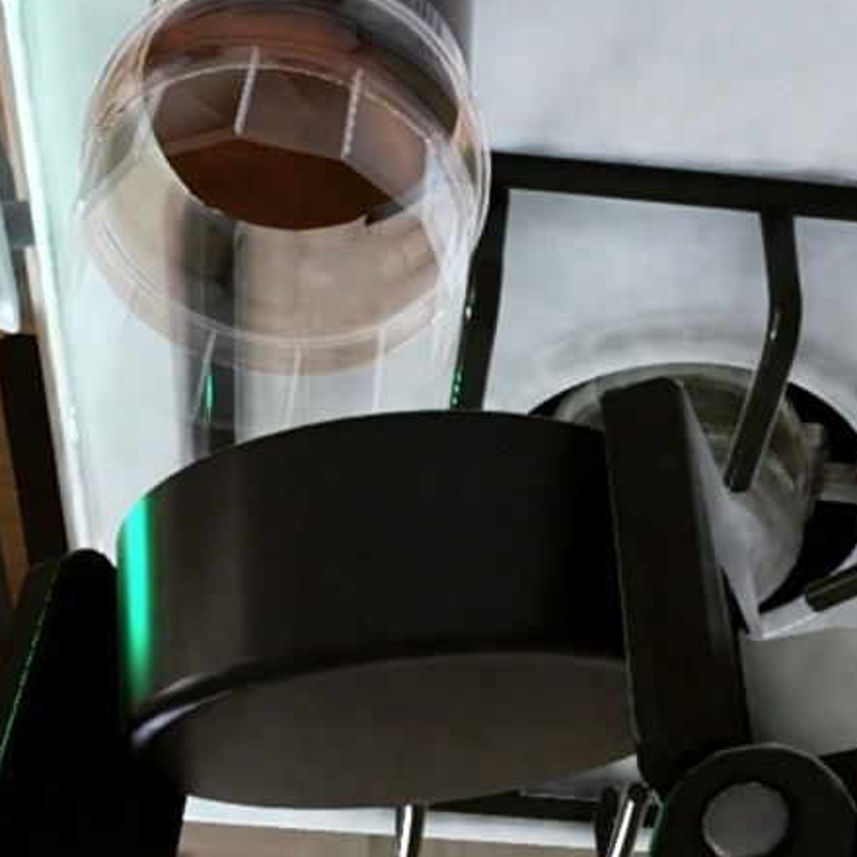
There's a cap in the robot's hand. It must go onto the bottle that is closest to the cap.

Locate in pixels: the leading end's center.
[400, 536]
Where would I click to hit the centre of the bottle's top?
[262, 297]
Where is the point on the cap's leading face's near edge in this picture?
[454, 406]
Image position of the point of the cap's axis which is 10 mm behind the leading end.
[409, 642]
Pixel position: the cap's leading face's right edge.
[665, 525]
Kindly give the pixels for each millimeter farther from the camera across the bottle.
7.0
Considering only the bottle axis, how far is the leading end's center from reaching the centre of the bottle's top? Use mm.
36.9 mm
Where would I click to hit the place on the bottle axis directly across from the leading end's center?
[211, 555]
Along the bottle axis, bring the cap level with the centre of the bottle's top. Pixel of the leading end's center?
[421, 278]
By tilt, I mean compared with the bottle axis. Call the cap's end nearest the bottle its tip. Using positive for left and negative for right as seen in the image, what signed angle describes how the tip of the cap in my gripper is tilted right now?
11°
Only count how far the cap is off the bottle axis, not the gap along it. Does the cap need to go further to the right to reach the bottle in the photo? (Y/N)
N
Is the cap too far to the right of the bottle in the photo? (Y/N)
Y
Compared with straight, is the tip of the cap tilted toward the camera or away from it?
The tip is tilted 17° toward the camera.
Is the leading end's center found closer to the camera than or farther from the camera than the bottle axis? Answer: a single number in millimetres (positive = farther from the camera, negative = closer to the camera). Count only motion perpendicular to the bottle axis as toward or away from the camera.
-6.0
